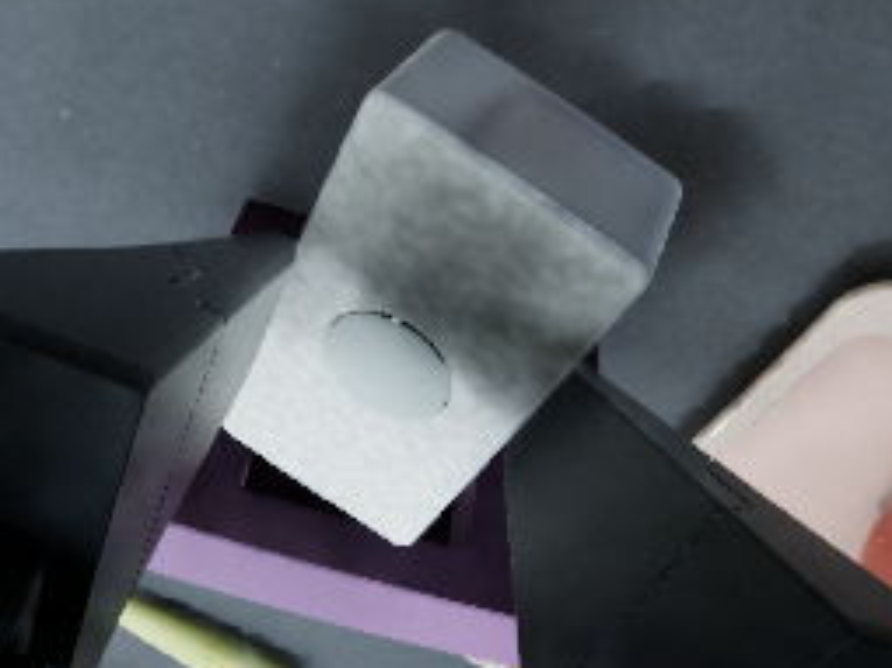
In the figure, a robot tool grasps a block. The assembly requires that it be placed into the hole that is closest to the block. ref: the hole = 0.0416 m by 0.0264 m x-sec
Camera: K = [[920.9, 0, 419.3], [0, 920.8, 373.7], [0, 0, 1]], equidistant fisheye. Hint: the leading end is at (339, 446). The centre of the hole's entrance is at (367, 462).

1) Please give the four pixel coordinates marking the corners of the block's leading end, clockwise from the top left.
(281, 348), (451, 462), (402, 551), (217, 428)
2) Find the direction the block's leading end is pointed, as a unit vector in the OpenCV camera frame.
[-0.39, 0.55, 0.74]
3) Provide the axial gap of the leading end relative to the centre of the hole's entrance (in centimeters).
1.21 cm
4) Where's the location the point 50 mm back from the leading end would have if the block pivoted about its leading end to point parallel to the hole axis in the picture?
(425, 218)
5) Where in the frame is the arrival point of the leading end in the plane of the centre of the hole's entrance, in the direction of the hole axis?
(324, 486)
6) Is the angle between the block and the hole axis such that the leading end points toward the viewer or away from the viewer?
Away
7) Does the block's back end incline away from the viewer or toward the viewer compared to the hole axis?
Toward
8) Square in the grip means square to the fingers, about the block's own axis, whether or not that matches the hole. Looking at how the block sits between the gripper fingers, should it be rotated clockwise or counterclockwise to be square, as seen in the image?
Counterclockwise
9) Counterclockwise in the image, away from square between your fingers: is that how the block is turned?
No
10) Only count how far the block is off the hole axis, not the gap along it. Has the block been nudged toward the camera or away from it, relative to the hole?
Toward it
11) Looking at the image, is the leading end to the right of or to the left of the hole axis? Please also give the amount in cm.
Left, 0.56 cm
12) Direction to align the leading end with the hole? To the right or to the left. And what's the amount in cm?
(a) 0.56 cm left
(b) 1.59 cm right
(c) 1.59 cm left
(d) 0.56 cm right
d
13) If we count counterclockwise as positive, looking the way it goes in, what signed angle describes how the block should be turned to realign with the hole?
16.2°
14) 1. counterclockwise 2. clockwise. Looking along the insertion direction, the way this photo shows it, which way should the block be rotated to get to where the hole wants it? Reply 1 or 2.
1
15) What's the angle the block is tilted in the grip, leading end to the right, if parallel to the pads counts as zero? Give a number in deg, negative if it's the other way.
-0.3
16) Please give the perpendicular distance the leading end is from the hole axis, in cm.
1.01 cm
